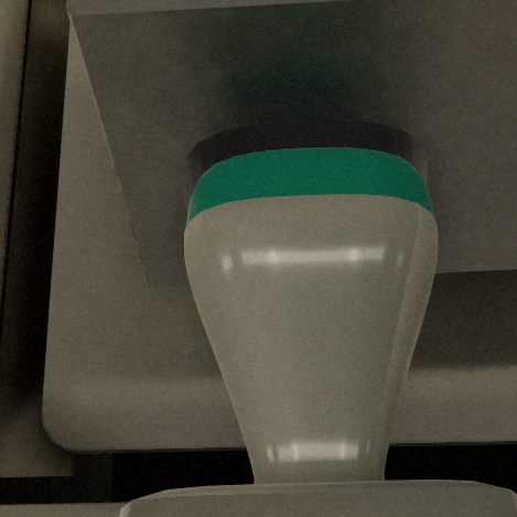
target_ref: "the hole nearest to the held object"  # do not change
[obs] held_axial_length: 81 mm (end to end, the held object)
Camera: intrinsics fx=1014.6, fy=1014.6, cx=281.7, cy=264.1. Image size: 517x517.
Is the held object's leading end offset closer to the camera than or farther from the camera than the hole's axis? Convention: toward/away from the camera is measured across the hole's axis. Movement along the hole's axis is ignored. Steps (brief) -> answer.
Leading end at (308, 186), hole at (304, 192)
Gap along the axis ≈ 5.4 mm
Pushed straight in, it lands at (306, 149)
Its miss has a component of 43.1 px closer to the camera
Scale that way ≈ 5.15 px/mm
Offset = 43.1 / 5.15 = 8.4 mm
Answer: closer
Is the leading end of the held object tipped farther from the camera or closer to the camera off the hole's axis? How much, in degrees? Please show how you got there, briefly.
If it were straight, the held object would be seen about 52° from end-on
It's seen about 56° from end-on
Its back end leans 56 - 52 = 4° farther from the camera, so its leading end points closer to the camera
Answer: 4° closer
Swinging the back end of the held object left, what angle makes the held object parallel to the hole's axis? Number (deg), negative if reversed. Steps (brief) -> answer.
Leading end at (308, 186)
30 mm back along its center line: (317, 434)
If it were straight, that would be at (321, 427)
The difference has a component of 4.3 px left
At about 10.08 px/mm, that's 4.3 / 10.08 = 0.4 mm
Its back end leans asin(0.4 / 30) = 1° that way, so its leading end points right
Answer: -1
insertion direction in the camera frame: [-0.03, -0.84, 0.55]
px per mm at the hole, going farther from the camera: 4.9
